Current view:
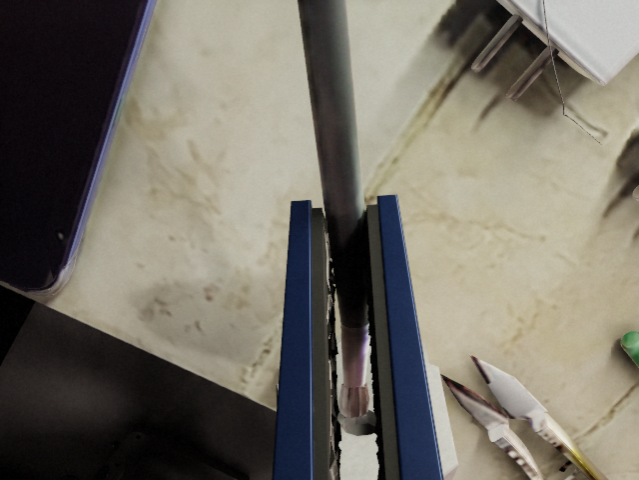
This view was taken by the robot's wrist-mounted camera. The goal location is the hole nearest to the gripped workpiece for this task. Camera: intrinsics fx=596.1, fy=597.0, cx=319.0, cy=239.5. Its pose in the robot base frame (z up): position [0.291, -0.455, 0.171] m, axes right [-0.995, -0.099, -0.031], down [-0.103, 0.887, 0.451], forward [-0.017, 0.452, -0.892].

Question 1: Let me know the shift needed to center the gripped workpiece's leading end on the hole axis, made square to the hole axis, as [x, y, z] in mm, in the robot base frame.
[-2.2, 0.5, 1.6]
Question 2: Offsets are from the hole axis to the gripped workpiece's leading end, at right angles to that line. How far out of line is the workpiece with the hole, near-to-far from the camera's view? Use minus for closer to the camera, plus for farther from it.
+2.0 mm
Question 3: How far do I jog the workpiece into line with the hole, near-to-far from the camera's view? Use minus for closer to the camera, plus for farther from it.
-2.0 mm
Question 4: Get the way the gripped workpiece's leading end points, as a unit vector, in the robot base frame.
[-0.16, 0.93, -0.32]
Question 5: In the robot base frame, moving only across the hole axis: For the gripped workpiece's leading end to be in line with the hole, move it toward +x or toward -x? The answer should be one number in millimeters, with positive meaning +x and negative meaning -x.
-2.2
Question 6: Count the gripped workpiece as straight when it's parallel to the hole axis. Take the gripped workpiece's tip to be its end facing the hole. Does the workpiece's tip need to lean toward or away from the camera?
It needs to lean away from the camera.
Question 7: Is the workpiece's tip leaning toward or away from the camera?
It's leaning toward the camera.
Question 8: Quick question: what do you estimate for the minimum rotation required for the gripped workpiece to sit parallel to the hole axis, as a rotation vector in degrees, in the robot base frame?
[-10, -2, 1]
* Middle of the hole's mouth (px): [362, 422]
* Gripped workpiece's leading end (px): [354, 415]
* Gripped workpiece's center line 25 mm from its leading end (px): [351, 365]
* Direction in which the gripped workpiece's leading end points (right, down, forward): [0.07, 0.70, 0.71]
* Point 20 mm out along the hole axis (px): [360, 397]
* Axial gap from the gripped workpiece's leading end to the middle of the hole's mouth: 0.4 mm
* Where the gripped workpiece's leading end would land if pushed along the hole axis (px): [354, 415]
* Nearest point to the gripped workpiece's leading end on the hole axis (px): [362, 421]
